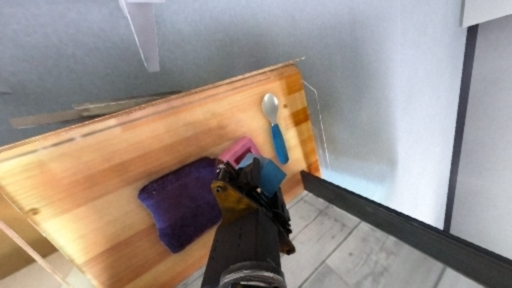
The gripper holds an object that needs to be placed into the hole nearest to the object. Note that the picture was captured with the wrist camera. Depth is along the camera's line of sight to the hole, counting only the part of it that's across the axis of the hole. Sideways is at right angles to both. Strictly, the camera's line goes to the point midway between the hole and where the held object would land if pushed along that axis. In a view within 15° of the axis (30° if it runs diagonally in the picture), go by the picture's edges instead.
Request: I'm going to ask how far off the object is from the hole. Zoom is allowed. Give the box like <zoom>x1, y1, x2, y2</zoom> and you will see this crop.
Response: <zoom>210, 110, 310, 210</zoom>
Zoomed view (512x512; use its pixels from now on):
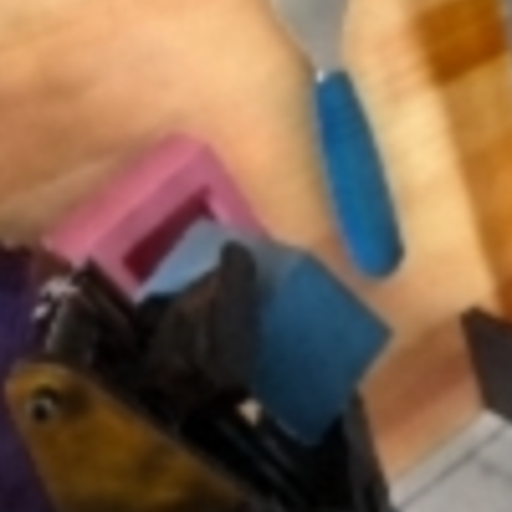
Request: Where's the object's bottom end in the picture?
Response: (202, 292)
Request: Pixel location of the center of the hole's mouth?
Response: (193, 260)
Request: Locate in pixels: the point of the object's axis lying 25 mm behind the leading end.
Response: (240, 312)
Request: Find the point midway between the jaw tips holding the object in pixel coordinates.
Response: (252, 332)
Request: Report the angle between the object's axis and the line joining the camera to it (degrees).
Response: 25
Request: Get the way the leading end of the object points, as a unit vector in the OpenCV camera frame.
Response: [-0.40, -0.07, 0.91]
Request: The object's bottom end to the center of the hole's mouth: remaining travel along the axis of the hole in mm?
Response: Unclear at this size: probably 2 to 28 mm. A closer look would help.
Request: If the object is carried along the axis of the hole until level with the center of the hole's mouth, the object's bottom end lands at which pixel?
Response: (168, 271)
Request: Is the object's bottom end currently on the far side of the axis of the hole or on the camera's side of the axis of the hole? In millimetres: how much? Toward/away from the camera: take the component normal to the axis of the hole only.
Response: 5.5 mm to the camera's side
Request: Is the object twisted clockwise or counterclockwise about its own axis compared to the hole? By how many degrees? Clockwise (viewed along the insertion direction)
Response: 10° counterclockwise
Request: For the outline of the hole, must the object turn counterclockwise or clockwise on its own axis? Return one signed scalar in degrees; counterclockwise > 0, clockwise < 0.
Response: -10
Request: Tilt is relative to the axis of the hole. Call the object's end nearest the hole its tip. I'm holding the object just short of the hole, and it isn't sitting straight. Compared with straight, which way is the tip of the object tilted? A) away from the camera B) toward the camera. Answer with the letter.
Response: A
